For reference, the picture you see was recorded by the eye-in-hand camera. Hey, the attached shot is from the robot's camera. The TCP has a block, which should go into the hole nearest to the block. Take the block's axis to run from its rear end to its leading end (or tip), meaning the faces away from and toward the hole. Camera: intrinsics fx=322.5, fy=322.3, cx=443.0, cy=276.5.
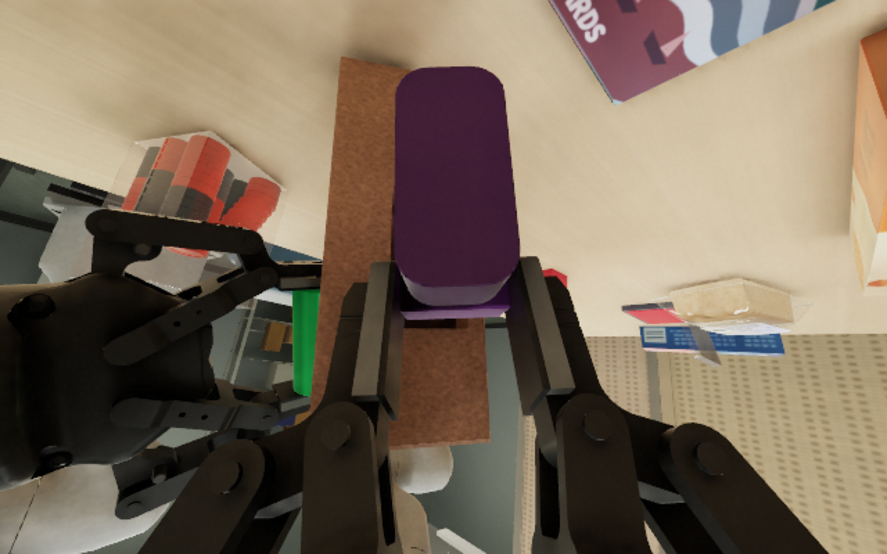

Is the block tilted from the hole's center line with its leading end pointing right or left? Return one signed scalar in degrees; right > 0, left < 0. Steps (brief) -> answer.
Leading end at [449, 232]
30 mm back along its center line: [452, 188]
If it were straight, that would be at [478, 189]
The difference has a component of 25.7 px left
At about 3.55 px/mm, that's 25.7 / 3.55 = 7.2 mm
Its rear end leans asin(7.2 / 30) = 14° that way, so its leading end points right
=> 14
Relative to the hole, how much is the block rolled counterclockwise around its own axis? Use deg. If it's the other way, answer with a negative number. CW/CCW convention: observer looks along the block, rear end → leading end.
1
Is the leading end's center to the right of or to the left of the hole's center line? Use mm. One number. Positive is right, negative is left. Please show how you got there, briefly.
Leading end at [449, 232], hole at [429, 254]
Gap along the axis ≈ 25.6 mm
Pushed straight in, it lands at [434, 255]
Its miss has a component of 5.2 px right
Scale that way ≈ 2.27 px/mm
Offset = 5.2 / 2.27 = 2.3 mm
=> 2.3
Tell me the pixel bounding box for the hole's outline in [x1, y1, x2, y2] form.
[388, 185, 468, 329]
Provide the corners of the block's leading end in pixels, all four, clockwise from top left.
[405, 158], [488, 156], [501, 317], [405, 320]
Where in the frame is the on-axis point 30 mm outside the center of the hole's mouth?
[446, 226]
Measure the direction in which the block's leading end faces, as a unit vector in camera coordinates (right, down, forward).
[0.00, 0.27, 0.96]
